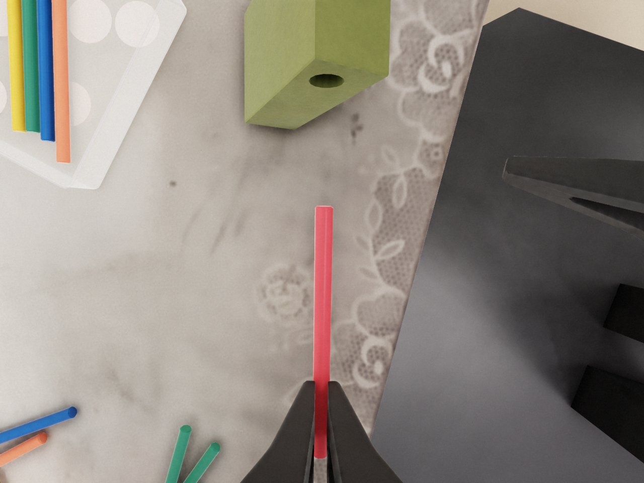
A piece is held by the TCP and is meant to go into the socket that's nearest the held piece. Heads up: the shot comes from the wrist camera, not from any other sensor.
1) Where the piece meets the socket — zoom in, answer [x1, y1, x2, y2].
[80, 40, 440, 400]
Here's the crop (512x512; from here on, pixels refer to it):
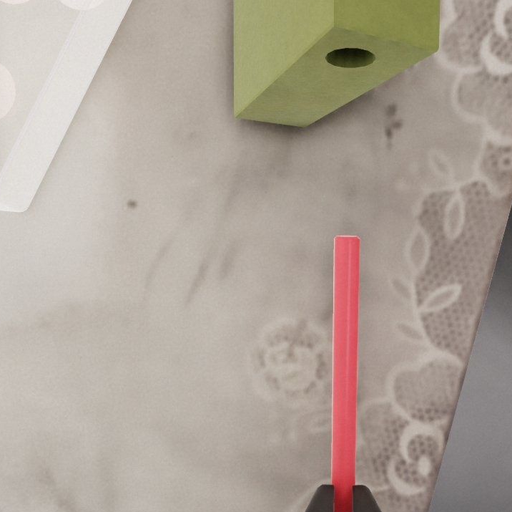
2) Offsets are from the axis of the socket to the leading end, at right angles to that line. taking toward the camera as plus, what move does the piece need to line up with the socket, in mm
-3.4 mm
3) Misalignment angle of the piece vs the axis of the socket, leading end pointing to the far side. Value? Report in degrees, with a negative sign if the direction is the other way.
-6
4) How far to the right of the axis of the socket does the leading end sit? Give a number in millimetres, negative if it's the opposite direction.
-0.2
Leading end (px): (347, 236)
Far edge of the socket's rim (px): (350, 67)
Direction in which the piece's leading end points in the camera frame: [0.01, -0.99, -0.17]
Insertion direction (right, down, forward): [0.01, -1.00, -0.07]
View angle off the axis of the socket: 69 degrees
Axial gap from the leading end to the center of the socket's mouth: 33.6 mm
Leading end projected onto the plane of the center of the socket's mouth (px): (349, 51)
